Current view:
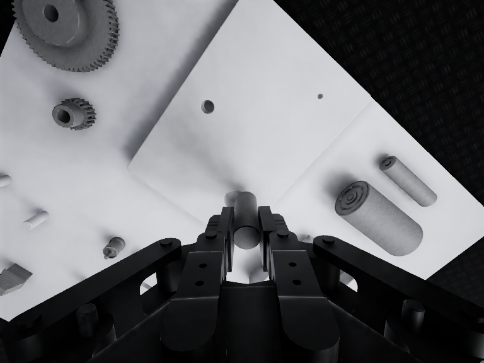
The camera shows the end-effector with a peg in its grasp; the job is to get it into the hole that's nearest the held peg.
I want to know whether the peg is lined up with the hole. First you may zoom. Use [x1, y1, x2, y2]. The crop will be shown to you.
[190, 160, 290, 260]
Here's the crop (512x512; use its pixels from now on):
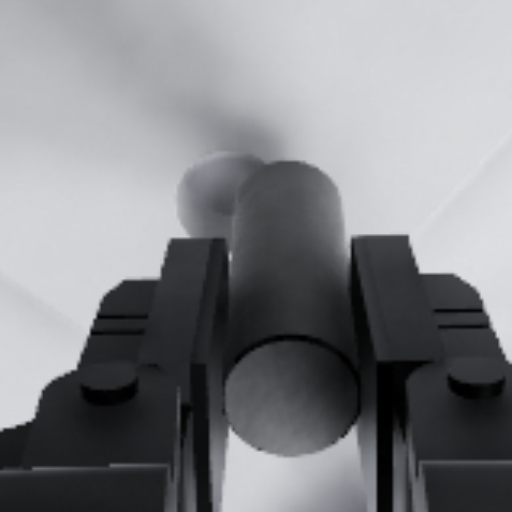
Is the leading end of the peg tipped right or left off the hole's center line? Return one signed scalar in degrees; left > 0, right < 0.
0
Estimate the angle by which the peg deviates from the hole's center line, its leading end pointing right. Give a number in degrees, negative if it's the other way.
0
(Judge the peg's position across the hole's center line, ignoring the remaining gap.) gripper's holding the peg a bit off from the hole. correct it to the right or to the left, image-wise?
to the left
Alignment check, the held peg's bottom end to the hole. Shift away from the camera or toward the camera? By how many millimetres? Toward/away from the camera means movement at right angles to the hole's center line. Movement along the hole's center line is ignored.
away, 4 mm
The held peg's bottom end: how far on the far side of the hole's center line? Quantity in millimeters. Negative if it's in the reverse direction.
-4
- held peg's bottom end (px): (288, 208)
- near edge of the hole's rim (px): (233, 152)
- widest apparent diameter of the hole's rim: 111 px
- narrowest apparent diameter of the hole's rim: 100 px
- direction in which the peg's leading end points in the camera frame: [0.01, -0.35, 0.94]
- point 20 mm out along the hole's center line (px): (224, 263)
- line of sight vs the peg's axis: 25°
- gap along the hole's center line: 10 mm
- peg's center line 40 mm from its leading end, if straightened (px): (288, 354)
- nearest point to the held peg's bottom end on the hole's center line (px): (227, 232)
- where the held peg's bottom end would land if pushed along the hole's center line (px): (288, 180)
